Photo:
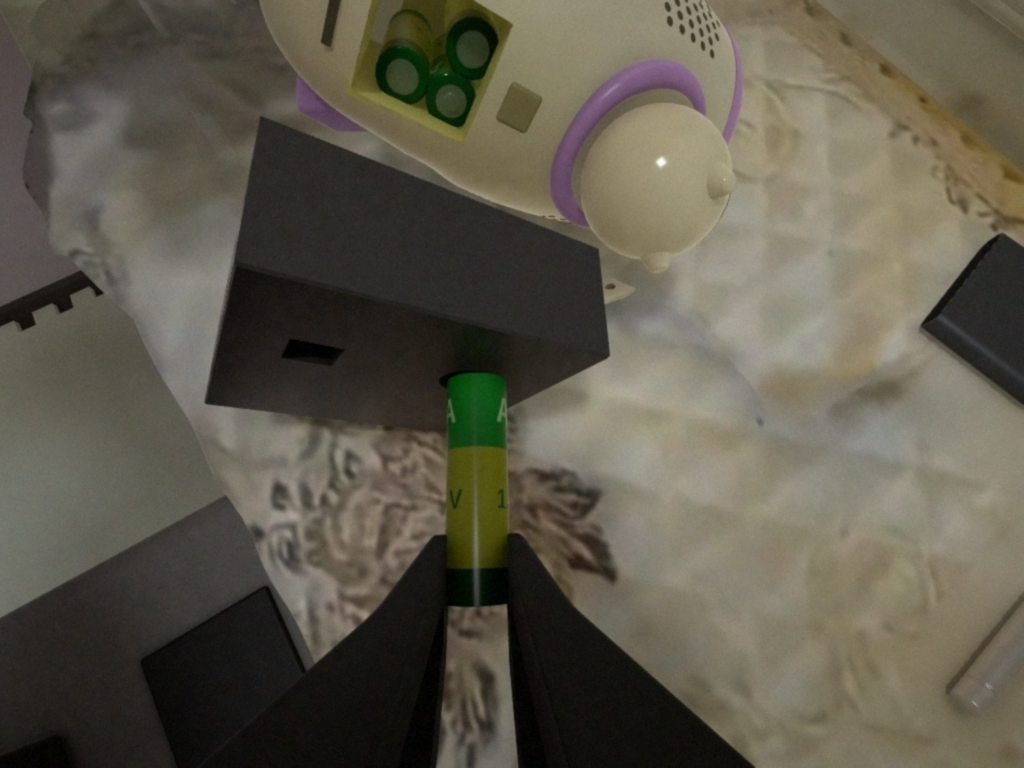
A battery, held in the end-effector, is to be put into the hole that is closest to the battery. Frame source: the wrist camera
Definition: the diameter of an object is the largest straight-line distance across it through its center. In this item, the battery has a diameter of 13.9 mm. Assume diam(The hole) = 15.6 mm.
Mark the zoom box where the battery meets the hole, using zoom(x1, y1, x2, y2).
zoom(350, 290, 640, 580)
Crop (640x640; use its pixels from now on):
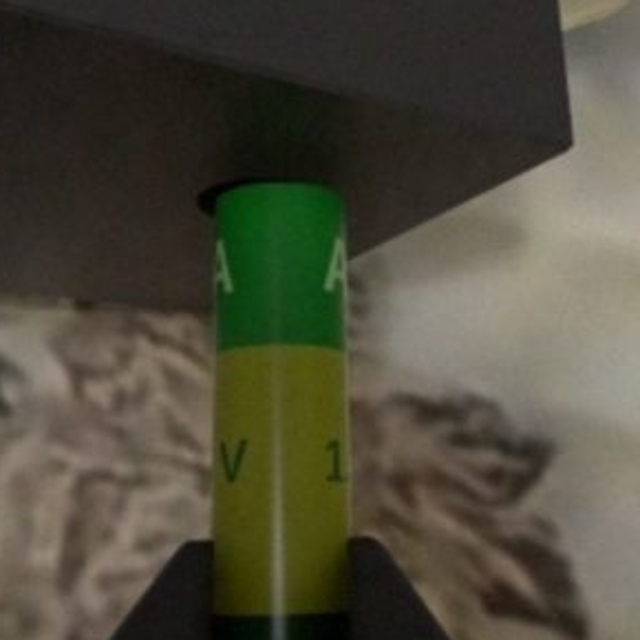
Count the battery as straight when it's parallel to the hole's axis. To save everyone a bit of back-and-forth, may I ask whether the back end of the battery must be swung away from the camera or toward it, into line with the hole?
Toward
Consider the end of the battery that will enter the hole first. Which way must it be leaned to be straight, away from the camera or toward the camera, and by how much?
Away from the camera, 2°
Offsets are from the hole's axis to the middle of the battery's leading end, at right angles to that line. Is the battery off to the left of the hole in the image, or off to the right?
It's off to the right.
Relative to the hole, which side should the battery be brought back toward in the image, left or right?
Left
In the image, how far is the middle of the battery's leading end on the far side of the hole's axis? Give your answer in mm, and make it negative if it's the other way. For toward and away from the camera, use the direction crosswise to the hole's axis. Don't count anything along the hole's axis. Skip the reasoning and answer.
-8.2
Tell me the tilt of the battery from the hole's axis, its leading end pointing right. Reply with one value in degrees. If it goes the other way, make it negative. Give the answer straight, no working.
0
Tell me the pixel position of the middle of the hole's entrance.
(263, 202)
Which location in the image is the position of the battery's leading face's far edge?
(279, 211)
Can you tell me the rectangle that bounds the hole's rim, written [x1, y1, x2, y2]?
[195, 178, 330, 224]
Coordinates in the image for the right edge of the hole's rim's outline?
(331, 202)
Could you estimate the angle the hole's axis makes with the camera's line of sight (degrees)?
70°
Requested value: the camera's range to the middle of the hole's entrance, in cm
13.0 cm
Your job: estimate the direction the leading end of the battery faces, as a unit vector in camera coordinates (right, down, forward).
[-0.02, -0.95, 0.31]
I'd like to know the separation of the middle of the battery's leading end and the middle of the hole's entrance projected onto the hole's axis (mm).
1.7 mm
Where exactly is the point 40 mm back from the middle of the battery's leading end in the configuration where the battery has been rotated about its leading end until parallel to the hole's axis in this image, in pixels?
(283, 577)
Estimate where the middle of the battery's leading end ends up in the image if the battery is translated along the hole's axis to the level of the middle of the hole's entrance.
(280, 176)
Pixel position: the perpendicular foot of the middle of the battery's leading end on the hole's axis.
(263, 216)
